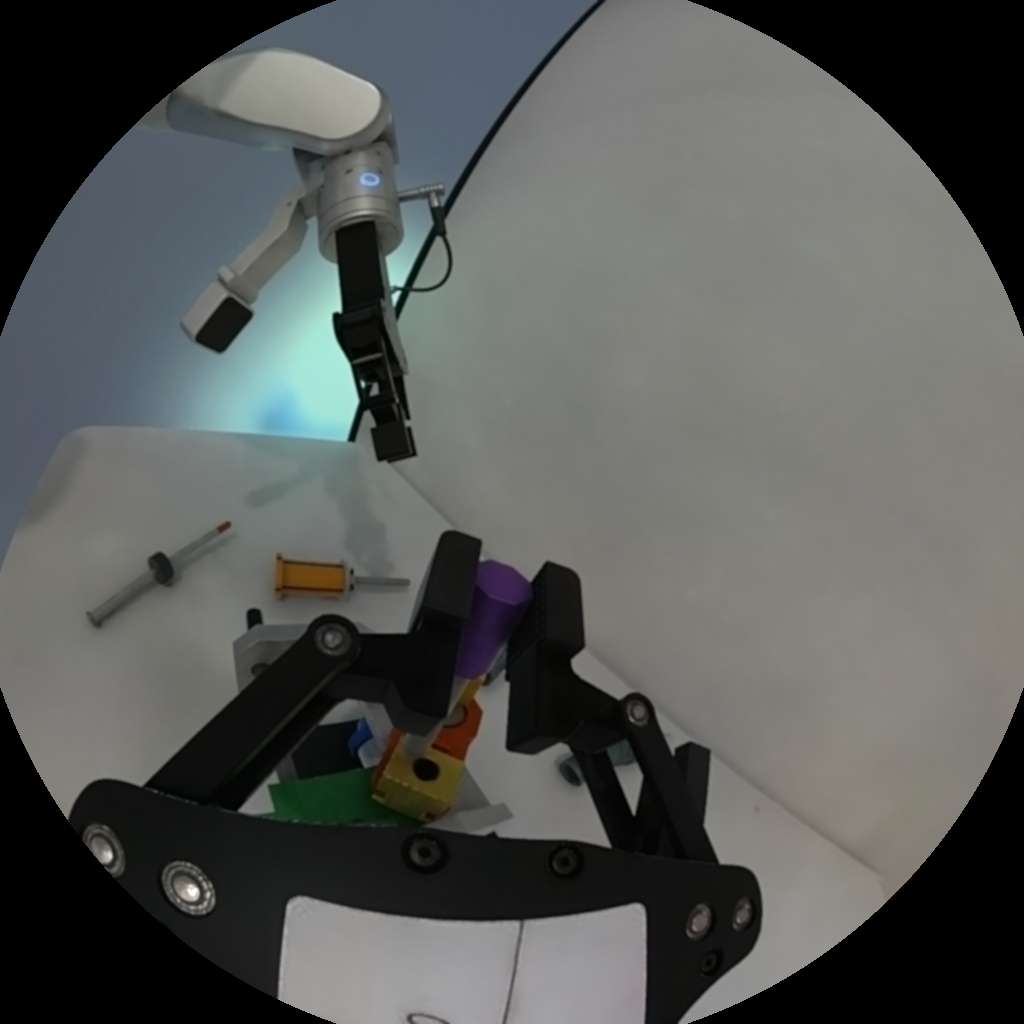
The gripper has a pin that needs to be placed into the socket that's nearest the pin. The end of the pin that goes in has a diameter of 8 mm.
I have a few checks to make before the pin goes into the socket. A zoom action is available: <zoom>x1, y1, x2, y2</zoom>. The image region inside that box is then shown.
<zoom>330, 710, 440, 820</zoom>
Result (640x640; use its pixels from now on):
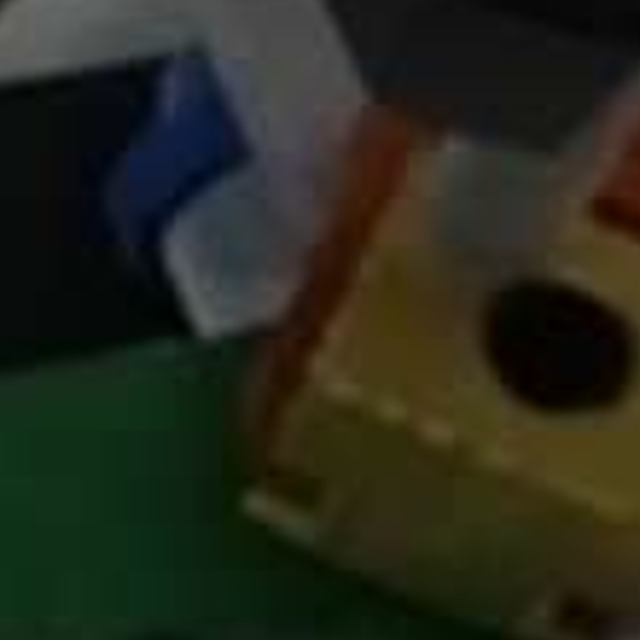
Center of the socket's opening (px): (559, 344)
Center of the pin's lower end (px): (476, 247)
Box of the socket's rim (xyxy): [483, 279, 633, 411]
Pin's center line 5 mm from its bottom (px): (496, 211)
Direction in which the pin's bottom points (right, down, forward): [-0.40, 0.84, 0.36]
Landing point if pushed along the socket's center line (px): (457, 281)
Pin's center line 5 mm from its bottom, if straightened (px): (497, 210)
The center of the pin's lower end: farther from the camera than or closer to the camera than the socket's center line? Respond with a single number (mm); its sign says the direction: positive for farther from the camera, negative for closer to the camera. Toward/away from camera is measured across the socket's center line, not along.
0
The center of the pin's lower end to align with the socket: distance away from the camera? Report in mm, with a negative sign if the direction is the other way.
0
